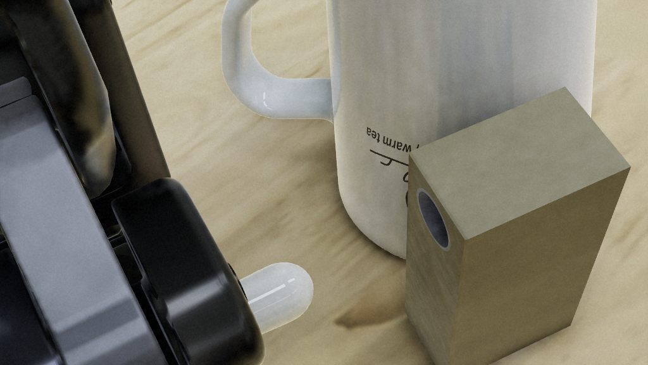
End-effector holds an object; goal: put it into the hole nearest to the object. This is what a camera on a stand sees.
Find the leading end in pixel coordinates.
(310, 278)
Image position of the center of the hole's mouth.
(433, 219)
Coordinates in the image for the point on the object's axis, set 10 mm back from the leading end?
(270, 297)
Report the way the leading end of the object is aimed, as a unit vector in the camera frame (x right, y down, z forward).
[0.89, -0.39, 0.26]
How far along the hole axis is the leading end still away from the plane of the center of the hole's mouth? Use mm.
31 mm
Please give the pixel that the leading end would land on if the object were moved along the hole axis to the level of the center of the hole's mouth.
(432, 225)
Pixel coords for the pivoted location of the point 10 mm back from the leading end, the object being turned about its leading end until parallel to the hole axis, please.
(270, 296)
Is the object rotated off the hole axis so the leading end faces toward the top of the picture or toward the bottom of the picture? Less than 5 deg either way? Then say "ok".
ok
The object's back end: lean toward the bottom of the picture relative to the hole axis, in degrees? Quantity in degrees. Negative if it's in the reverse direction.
+1
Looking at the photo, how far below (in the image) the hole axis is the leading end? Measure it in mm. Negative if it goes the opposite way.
+1
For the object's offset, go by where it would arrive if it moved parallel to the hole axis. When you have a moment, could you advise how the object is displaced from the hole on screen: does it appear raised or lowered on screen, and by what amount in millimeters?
Lowered, 1 mm
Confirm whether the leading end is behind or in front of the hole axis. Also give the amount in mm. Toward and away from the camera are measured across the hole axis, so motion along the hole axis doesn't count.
behind, 2 mm
